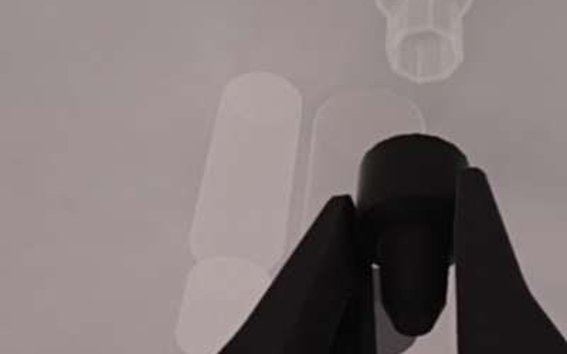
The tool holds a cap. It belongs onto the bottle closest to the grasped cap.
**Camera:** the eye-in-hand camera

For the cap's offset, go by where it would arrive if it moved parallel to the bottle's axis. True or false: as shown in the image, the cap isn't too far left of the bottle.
False

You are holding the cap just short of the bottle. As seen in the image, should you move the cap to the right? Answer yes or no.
Yes

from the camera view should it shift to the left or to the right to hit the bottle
to the right

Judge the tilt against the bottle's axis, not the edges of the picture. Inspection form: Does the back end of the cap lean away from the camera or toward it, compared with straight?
The back end leans 2.9° toward the camera.

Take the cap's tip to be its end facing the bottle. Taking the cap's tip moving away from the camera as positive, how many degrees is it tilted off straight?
2.9°

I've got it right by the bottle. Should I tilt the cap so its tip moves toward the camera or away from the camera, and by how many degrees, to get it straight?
Tip toward the camera, 2.9°

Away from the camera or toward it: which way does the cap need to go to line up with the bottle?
toward

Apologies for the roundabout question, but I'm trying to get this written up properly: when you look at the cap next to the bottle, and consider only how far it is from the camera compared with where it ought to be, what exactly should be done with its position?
Move it closer to the camera
